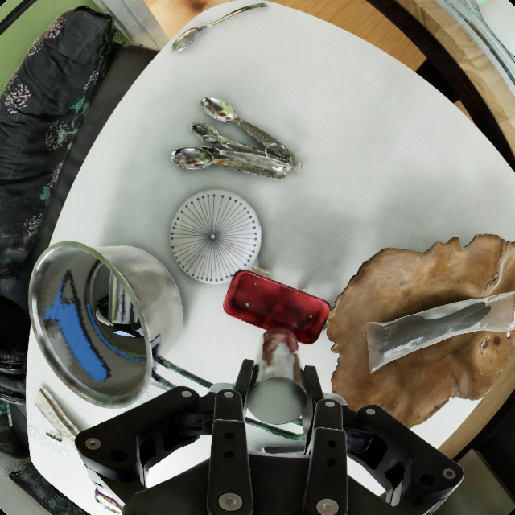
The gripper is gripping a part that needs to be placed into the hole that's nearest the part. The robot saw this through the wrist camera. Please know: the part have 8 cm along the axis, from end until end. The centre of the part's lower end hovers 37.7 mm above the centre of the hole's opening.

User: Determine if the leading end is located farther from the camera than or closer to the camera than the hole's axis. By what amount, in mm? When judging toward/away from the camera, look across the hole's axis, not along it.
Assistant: Farther, 20.0 mm
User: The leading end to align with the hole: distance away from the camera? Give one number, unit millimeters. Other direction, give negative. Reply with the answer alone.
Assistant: -20.0
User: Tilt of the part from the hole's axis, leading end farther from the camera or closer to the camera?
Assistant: Farther
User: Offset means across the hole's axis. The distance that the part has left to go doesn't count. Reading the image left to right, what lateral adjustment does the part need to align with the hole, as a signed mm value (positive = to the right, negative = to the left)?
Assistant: -2.0 mm
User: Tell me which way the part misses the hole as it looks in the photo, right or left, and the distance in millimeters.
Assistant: Right, 2.0 millimeters
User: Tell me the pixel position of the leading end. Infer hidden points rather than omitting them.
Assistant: (278, 345)
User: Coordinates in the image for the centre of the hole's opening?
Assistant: (276, 309)
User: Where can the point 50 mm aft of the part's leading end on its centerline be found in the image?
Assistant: (277, 375)
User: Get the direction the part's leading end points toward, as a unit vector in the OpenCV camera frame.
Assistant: [0.08, -0.04, 1.00]
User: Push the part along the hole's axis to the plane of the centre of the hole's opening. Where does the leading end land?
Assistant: (278, 328)
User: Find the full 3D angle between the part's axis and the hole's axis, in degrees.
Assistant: 3 deg
